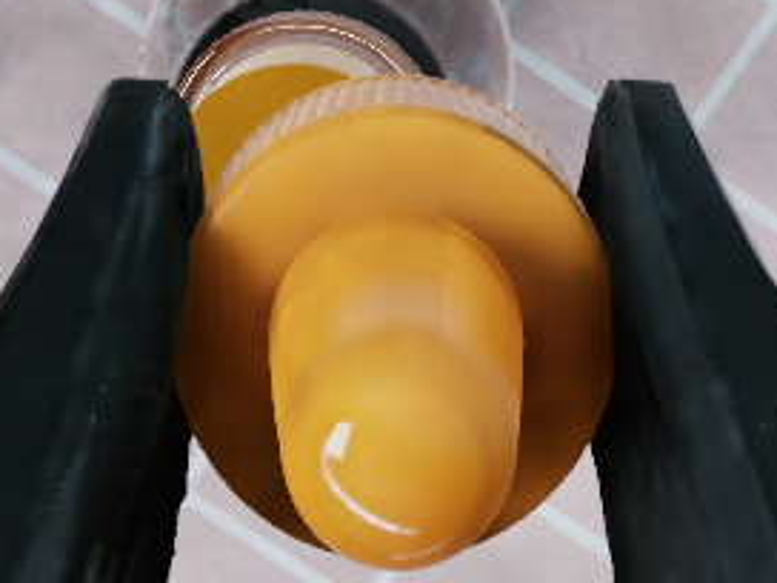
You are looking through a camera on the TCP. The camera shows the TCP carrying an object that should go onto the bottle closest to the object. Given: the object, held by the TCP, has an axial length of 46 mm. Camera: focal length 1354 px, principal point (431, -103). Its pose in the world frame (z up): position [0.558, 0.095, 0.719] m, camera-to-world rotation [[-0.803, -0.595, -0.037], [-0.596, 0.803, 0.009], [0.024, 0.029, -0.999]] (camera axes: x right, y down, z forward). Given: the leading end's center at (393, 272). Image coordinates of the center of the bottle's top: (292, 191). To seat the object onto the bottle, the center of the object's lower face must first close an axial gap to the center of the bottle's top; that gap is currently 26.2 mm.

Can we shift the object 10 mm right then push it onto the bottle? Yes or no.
No. That move goes the wrong way. Swing the object's tail end 5.4 deg down in the image, pivoting on its leading end. Shift the object 10 mm left. Then guide it straight on.
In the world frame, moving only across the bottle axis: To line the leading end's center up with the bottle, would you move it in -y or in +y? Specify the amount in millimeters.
6 mm +y
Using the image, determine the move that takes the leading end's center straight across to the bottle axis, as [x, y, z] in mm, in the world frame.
[8.2, 6.0, 0.0]
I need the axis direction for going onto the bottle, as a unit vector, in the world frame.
[0.00, 0.00, -1.00]
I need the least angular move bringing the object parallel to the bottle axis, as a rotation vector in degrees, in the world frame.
[-5, -3, 0]
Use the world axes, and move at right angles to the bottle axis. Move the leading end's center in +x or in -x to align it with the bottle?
+x
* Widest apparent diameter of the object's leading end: 403 px
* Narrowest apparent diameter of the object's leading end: 393 px
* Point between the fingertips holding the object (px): (394, 156)
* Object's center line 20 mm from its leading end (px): (394, 337)
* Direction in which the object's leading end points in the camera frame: [-0.03, 0.07, 1.00]
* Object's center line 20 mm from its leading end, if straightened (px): (392, 366)
